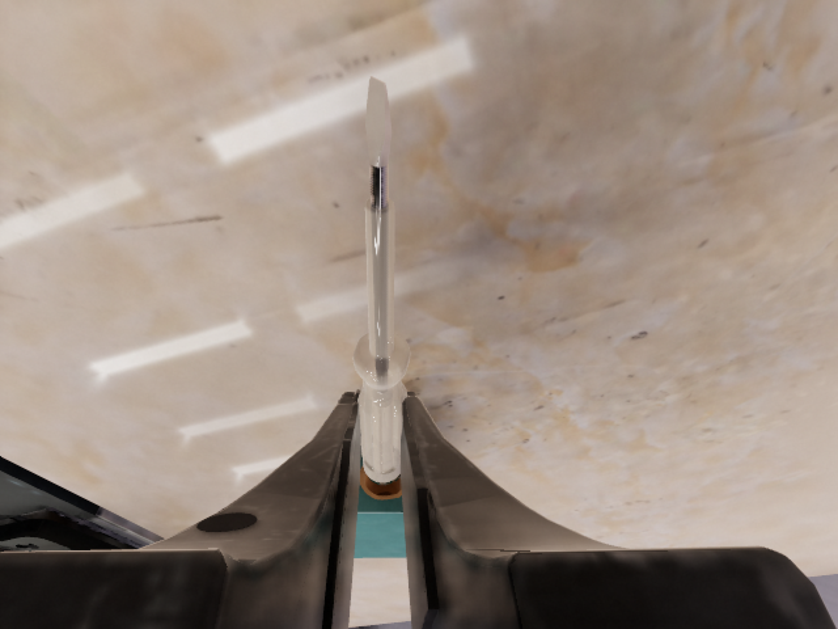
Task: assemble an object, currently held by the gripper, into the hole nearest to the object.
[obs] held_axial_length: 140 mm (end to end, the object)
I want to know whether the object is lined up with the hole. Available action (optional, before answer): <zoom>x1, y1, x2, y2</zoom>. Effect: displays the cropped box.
<zoom>310, 370, 470, 530</zoom>
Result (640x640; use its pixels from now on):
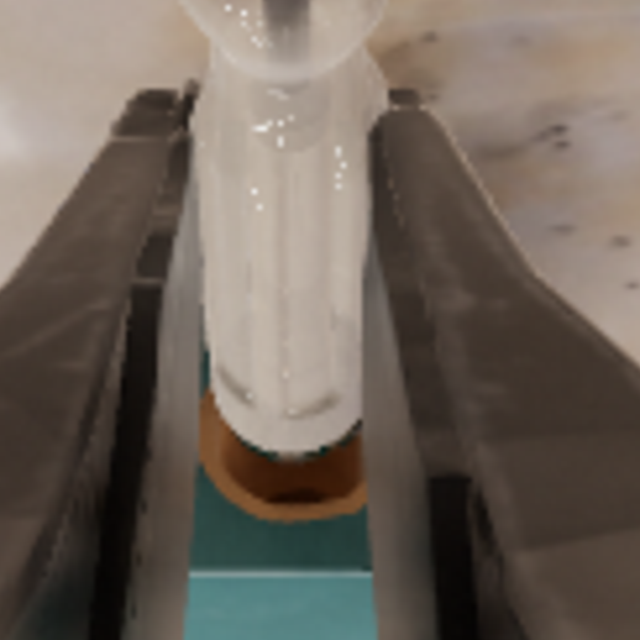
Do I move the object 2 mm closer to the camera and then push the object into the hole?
No. That move goes the wrong way. Tilt the object's tail end 5.0° farther from the camera, pivoting on its leading end. Move the object 2 mm farther from the camera. Then slide it straight in.
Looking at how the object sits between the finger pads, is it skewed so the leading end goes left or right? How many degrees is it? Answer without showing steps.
Left, 0.1°
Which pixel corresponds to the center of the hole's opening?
[298, 427]
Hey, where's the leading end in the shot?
[293, 400]
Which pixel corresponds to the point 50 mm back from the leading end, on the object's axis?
[289, 124]
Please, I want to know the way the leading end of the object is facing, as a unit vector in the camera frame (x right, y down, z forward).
[-0.05, 0.64, 0.77]
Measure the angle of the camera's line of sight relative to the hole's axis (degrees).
26.0°
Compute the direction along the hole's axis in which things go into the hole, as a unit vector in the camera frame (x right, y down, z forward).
[-0.04, 0.70, 0.71]
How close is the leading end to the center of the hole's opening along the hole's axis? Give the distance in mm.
10 mm
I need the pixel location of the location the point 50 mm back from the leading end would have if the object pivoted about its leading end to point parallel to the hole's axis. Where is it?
[283, 73]
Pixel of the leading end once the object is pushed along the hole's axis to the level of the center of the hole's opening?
[295, 449]
